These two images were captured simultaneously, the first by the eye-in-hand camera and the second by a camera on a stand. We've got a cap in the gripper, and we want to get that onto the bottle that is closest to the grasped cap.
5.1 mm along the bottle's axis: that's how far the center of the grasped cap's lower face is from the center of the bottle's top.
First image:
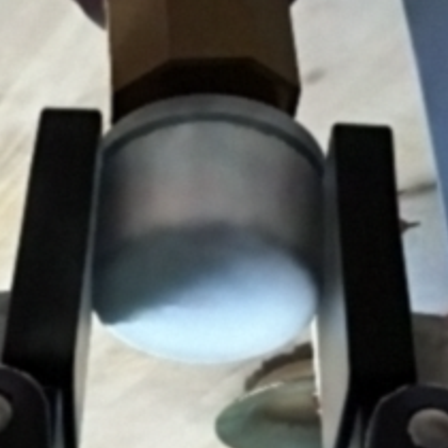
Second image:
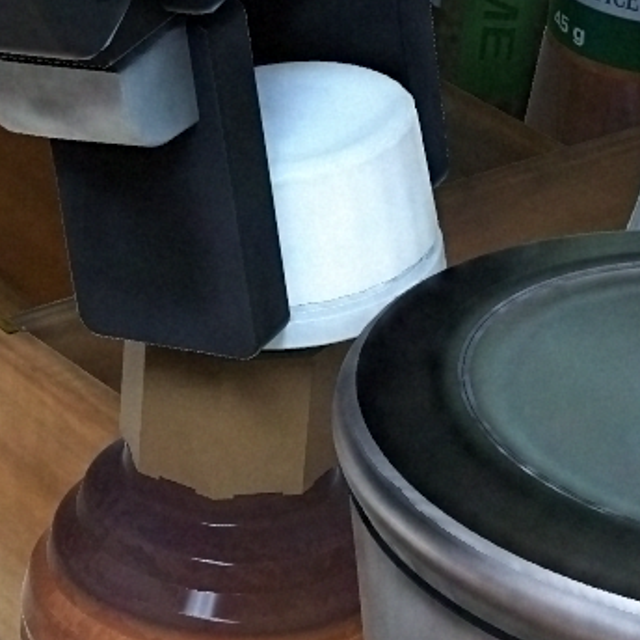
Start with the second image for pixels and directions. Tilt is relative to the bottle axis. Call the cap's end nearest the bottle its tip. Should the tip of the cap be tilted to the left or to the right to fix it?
The tip should be tilted to the left.
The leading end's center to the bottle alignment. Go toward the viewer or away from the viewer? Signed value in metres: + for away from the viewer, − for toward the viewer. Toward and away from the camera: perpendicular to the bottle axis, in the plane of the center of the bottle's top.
0.0028
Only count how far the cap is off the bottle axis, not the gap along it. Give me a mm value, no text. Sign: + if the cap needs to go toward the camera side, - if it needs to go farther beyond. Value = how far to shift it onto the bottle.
-2.8
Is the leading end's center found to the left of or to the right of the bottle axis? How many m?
Right, 0.0061 m
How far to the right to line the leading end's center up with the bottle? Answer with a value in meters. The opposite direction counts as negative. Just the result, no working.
-0.0061
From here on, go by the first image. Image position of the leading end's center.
(208,177)
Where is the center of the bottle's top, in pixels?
(204,114)
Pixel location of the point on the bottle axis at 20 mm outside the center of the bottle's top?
(218,255)
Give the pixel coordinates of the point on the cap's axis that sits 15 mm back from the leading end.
(206,271)
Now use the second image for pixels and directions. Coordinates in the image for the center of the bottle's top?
(242,308)
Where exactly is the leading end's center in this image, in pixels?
(303,281)
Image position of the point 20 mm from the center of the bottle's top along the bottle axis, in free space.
(255,135)
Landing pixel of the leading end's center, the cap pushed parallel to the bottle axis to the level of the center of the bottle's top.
(299,324)
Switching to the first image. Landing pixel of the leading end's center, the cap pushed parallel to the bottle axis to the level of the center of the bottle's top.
(205,144)
